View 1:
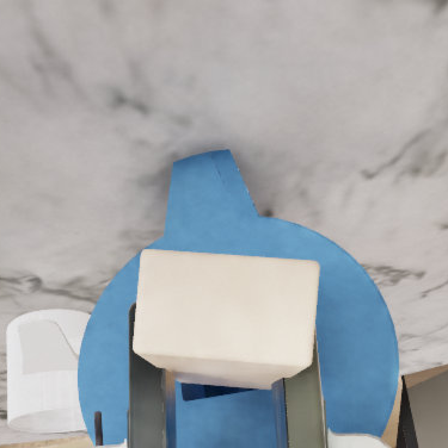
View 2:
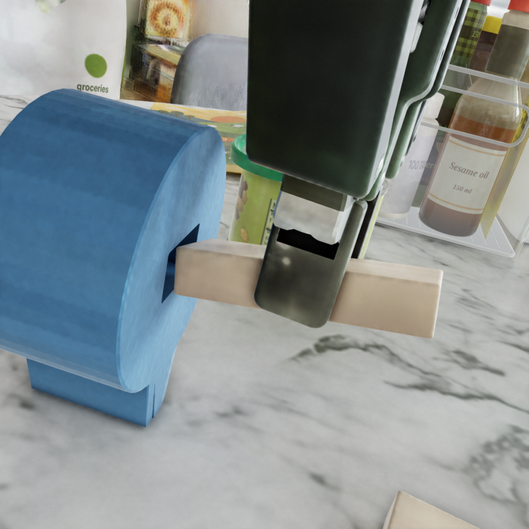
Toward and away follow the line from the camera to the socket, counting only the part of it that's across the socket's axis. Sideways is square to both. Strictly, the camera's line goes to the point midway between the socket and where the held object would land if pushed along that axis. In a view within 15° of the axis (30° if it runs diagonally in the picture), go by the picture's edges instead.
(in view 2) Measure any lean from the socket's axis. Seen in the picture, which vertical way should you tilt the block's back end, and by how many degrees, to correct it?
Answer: Down, 7°
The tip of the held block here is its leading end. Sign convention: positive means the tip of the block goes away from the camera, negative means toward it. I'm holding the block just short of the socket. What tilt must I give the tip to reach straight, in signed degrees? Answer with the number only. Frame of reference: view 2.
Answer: -12
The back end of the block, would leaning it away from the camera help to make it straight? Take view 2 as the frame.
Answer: Yes
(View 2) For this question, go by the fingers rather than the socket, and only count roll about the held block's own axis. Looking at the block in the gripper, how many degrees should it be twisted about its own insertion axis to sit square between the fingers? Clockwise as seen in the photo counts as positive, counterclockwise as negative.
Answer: -7°
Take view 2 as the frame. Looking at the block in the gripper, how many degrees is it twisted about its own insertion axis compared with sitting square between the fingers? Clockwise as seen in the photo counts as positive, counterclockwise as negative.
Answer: 7°
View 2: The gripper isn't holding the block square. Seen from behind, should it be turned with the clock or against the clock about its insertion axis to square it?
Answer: It should be turned against the clock.
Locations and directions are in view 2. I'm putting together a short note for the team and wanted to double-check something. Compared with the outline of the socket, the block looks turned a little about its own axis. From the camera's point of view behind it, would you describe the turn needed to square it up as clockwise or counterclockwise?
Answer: Counterclockwise
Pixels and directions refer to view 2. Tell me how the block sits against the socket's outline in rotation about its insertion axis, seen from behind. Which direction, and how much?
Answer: Clockwise, 13 degrees
